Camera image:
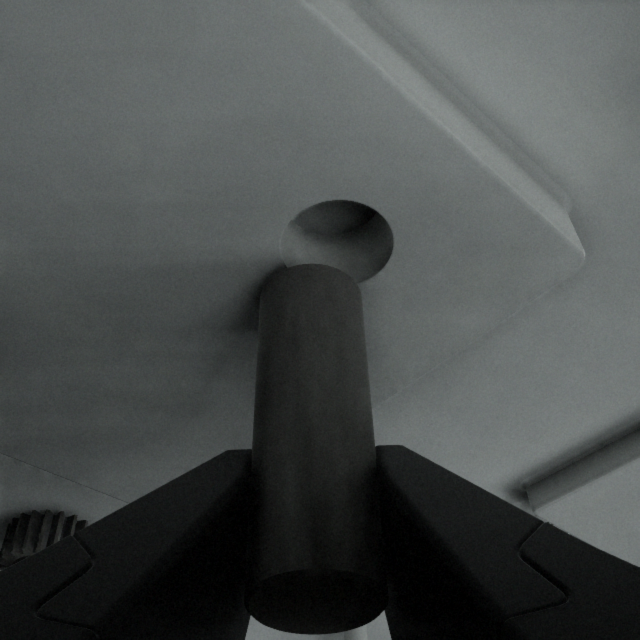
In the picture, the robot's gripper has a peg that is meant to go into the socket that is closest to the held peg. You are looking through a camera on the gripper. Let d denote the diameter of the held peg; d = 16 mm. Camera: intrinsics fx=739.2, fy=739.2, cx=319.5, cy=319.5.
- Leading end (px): (311, 300)
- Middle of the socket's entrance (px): (337, 247)
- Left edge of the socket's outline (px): (280, 250)
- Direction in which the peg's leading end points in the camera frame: [-0.02, -0.71, 0.71]
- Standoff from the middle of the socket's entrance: 2 mm
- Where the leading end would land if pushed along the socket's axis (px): (310, 293)
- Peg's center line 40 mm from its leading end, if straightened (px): (321, 529)
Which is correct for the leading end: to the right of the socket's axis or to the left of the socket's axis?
Left
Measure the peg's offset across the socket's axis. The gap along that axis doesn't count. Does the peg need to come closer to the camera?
Yes.
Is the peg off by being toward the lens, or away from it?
Away from the lens, 9 mm.
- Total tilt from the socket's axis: 1.1 deg
